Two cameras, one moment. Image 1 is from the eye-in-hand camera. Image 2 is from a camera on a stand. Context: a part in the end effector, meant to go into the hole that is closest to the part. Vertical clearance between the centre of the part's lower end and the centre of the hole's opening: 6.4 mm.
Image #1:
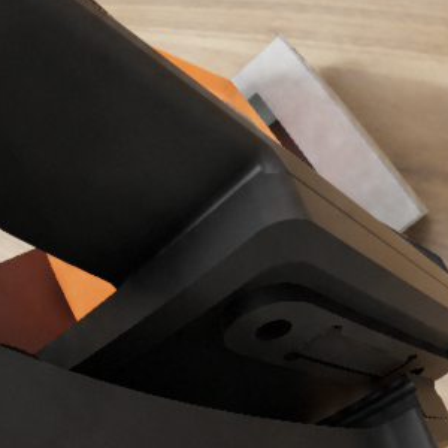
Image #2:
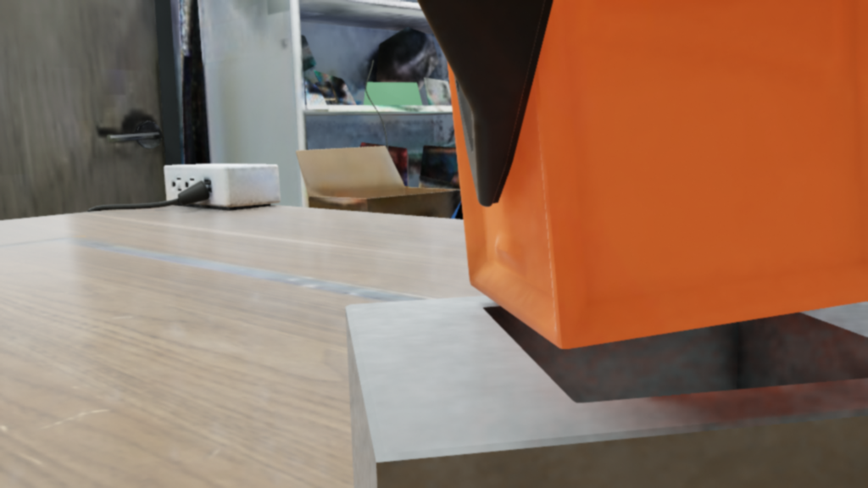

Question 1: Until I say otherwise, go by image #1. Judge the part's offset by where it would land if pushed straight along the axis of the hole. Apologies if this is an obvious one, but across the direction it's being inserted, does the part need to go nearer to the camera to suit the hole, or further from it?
nearer

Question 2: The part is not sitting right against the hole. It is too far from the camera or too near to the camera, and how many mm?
Too far from the camera, by 5 mm.

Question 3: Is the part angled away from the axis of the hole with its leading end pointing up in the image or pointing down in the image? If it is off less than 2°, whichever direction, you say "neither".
neither

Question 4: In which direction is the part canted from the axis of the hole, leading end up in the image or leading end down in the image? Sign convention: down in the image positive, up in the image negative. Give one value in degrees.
-1

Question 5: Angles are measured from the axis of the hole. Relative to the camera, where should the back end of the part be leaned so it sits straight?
Toward the camera

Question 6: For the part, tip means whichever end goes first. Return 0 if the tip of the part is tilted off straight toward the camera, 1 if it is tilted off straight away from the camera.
0

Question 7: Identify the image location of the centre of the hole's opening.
[239, 206]

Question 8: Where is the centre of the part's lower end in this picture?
[218, 194]

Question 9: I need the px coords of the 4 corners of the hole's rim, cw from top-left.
[145, 188], [256, 91], [355, 224], [221, 317]

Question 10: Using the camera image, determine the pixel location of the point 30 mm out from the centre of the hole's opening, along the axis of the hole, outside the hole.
[195, 204]

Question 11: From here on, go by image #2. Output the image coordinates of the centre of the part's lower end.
[654, 289]

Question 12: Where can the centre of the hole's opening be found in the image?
[677, 333]

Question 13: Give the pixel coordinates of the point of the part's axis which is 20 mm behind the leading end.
[646, 175]

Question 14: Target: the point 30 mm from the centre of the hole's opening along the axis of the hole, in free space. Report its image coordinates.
[680, 154]

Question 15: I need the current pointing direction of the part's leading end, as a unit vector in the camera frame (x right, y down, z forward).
[0.11, 0.99, 0.14]

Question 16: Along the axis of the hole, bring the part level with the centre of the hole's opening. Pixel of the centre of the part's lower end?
[653, 325]

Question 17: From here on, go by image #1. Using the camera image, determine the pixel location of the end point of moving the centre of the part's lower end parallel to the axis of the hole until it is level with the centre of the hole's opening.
[227, 195]
